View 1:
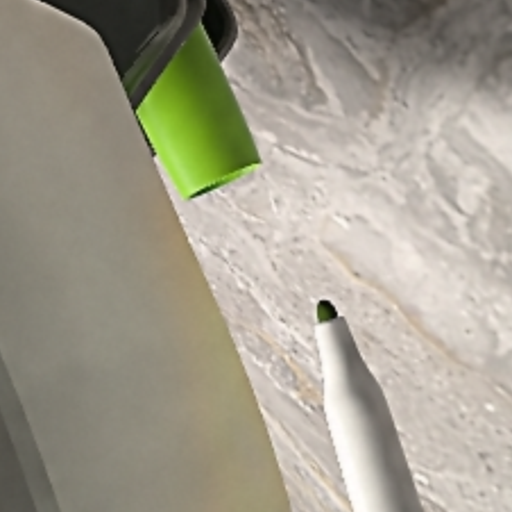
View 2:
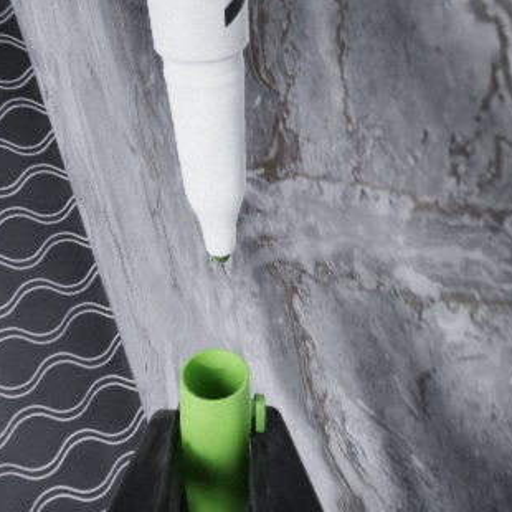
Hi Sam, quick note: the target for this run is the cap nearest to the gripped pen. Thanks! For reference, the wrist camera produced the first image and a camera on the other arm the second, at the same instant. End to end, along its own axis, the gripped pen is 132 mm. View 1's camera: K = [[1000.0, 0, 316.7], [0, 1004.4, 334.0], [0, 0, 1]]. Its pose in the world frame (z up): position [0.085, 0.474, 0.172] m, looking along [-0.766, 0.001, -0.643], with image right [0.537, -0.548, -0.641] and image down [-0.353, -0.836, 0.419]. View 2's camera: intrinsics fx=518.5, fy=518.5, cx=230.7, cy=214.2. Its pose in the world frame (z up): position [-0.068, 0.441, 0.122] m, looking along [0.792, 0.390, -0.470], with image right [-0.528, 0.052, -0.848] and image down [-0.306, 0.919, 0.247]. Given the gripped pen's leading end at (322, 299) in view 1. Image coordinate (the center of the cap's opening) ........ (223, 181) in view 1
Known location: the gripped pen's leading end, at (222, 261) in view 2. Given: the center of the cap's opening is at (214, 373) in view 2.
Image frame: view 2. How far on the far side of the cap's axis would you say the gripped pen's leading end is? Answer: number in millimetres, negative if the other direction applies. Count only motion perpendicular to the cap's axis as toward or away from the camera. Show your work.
View 2: leading end at (222, 261), cap at (214, 373)
View 1: leading end at (322, 299), cap at (223, 181)
Let g be the gap along the axis, d the offset away from view 2's camera, and s the offset to the right in view 2
s ≈ 1.6 mm
In view 2 it looks 15.6 mm out along the axis: 0.66 g + 0.75 d - 0.01 s = 15.6
In view 1 it looks 18.4 mm out along the axis: 1.0 g - 0.03 d + 0.08 s = 18.4
Solving: g = 18.4 mm, d = 4.6 mm
Answer: 4.6
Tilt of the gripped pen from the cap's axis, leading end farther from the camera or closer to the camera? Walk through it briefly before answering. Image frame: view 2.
If it were straight, the gripped pen would be seen about 53° from end-on
It's seen about 46° from end-on
Its tail end leans 53 - 46 = 7° closer to the camera, so its leading end points farther from the camera
Answer: farther
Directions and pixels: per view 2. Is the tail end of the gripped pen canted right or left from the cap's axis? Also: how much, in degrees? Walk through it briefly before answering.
Leading end at (222, 261)
30 mm back along its center line: (203, 64)
If it were straight, that would be at (218, 52)
The difference has a component of 15.1 px left
At about 8.92 px/mm, that's 15.1 / 8.92 = 1.7 mm
Its tail end leans asin(1.7 / 30) = 3° that way, so its leading end points right
Answer: left, 3 degrees
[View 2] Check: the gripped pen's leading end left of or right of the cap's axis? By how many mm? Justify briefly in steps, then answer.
Leading end at (222, 261), cap at (214, 373)
Gap along the axis ≈ 18.5 mm
Pushed straight in, it lands at (223, 351)
Its miss has a component of 9.7 px right
Scale that way ≈ 6.23 px/mm
Offset = 9.7 / 6.23 = 1.6 mm
Answer: right, 1.6 mm
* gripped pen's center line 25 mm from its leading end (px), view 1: (380, 486)
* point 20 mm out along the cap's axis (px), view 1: (292, 326)
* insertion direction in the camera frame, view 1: [-0.43, -0.90, -0.09]
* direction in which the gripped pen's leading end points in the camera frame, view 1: [-0.30, -0.95, -0.08]
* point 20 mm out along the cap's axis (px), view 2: (211, 273)
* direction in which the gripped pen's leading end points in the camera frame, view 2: [0.06, 0.77, 0.63]
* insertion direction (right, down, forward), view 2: [0.00, 0.85, 0.53]
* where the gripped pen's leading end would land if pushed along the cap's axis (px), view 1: (258, 164)
